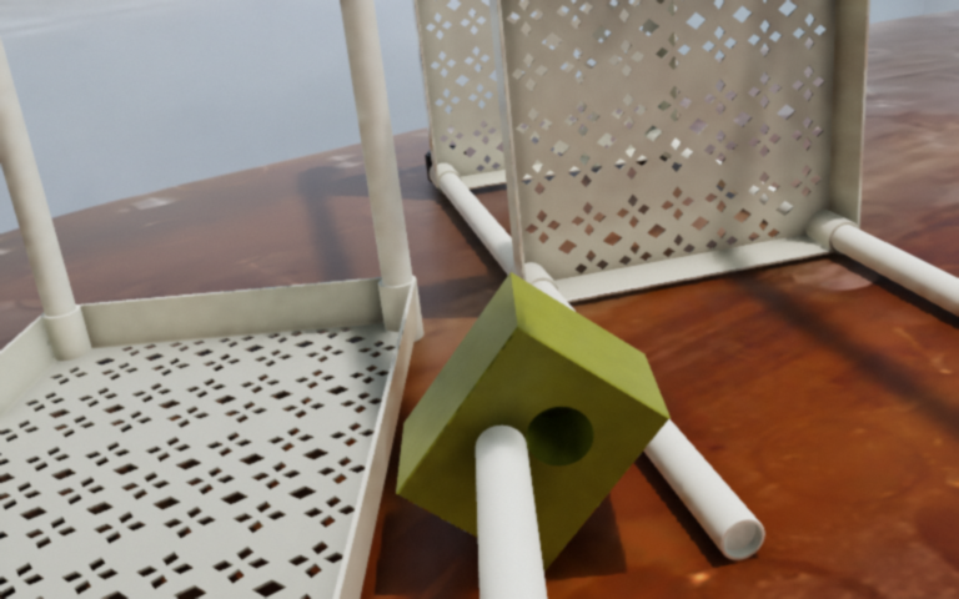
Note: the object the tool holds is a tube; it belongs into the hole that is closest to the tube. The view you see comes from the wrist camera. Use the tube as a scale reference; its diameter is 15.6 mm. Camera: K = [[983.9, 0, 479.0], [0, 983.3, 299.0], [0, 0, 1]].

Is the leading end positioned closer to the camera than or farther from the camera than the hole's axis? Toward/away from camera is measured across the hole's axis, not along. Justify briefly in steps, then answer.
Leading end at (501, 448), hole at (560, 436)
Gap along the axis ≈ 6.7 mm
Pushed straight in, it lands at (500, 437)
Its miss has a component of 6.8 px closer to the camera
Scale that way ≈ 2.82 px/mm
Offset = 6.8 / 2.82 = 2.4 mm
So: Closer
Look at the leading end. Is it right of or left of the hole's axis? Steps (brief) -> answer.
Leading end at (501, 448), hole at (560, 436)
Gap along the axis ≈ 6.7 mm
Pushed straight in, it lands at (500, 437)
Its miss has a component of 59.2 px left
Scale that way ≈ 3.23 px/mm
Offset = 59.2 / 3.23 = 18.3 mm
So: Left
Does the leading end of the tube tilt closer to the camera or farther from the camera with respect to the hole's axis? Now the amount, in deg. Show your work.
If it were straight, the tube would be seen about 30° from end-on
It's seen about 28° from end-on
Its tail end leans 30 - 28 = 2° closer to the camera, so its leading end points farther from the camera
So: Farther, 2°
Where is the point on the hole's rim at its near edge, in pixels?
(556, 406)
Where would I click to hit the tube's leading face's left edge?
(475, 451)
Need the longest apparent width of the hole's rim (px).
68 px
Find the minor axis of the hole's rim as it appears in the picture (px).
59 px
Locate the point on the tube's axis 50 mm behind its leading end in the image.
(508, 540)
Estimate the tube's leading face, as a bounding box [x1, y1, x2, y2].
[475, 425, 526, 470]
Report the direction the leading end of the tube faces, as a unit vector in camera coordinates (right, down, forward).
[-0.02, -0.33, 0.94]
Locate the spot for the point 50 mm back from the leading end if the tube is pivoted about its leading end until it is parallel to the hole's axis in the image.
(508, 547)
